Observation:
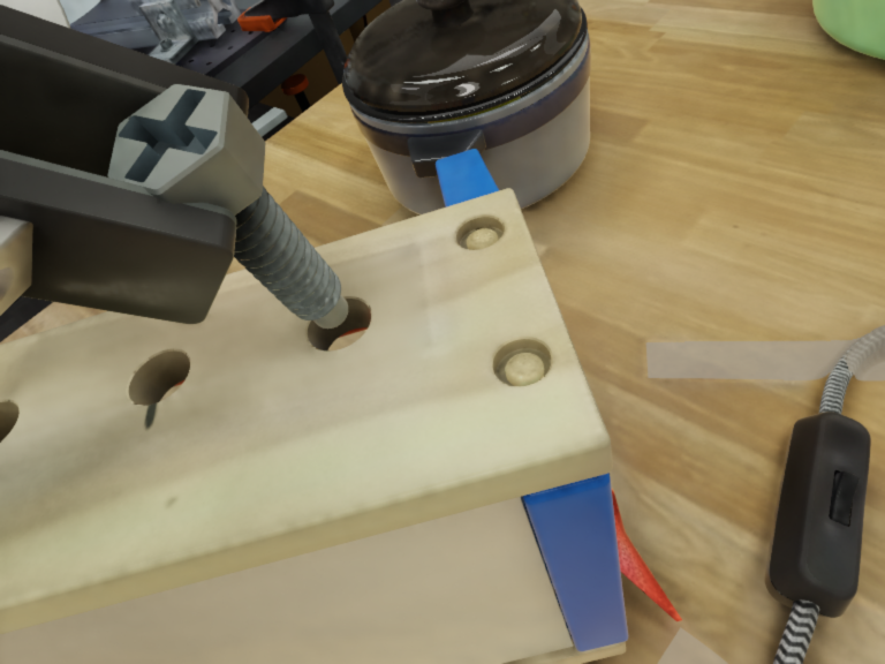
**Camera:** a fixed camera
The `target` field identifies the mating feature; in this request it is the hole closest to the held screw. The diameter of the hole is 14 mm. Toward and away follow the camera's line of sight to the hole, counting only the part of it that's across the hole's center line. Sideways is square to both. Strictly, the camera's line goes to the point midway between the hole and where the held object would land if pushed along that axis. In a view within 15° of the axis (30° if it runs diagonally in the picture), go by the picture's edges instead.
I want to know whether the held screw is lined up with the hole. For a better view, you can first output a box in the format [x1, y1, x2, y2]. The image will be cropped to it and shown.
[170, 120, 470, 420]
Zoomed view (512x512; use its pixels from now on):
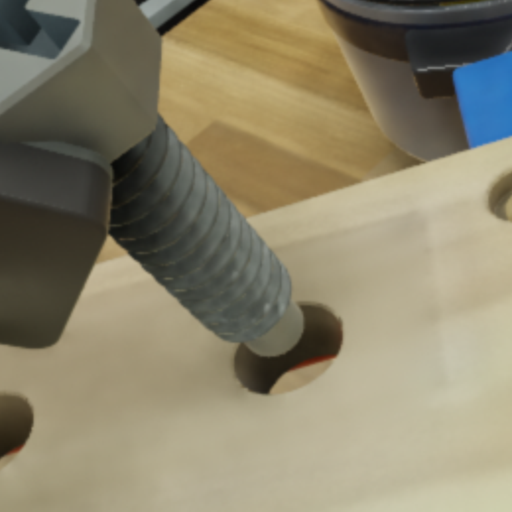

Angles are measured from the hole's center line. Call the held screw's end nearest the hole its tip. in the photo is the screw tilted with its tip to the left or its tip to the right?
right

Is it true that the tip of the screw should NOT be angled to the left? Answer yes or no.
no

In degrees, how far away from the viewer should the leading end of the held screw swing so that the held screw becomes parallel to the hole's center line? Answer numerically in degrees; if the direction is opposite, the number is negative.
-11

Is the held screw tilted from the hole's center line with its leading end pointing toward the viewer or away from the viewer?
away

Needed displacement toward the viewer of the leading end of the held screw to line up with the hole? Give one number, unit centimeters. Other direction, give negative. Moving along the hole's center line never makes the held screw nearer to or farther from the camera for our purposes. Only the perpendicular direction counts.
-0.05
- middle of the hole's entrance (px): (286,346)
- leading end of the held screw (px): (276,330)
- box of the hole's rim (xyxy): [232, 303, 341, 392]
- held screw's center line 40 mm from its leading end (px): (79,118)
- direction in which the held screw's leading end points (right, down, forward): [0.27, 0.43, 0.86]
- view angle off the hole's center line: 47°
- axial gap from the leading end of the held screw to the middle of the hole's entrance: 0.36 cm
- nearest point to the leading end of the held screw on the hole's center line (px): (275,327)
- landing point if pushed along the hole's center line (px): (287,349)
